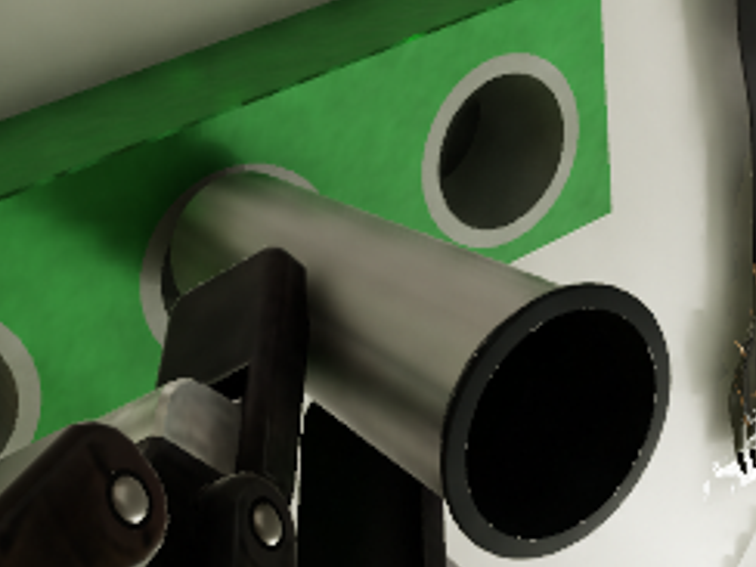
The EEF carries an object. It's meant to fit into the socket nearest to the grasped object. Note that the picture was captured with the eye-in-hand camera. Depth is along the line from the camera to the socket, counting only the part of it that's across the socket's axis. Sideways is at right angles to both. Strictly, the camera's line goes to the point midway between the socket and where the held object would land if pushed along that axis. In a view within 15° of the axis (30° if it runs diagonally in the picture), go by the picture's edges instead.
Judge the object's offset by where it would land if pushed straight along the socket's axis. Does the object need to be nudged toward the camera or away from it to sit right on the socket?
Away from it
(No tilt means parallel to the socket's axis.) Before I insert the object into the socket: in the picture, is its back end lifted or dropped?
Lifted
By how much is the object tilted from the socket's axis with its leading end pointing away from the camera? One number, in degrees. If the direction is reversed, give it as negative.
4.0
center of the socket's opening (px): (243, 270)
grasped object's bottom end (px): (241, 247)
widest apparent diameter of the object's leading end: 156 px
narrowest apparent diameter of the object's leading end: 135 px
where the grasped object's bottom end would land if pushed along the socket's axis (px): (228, 238)
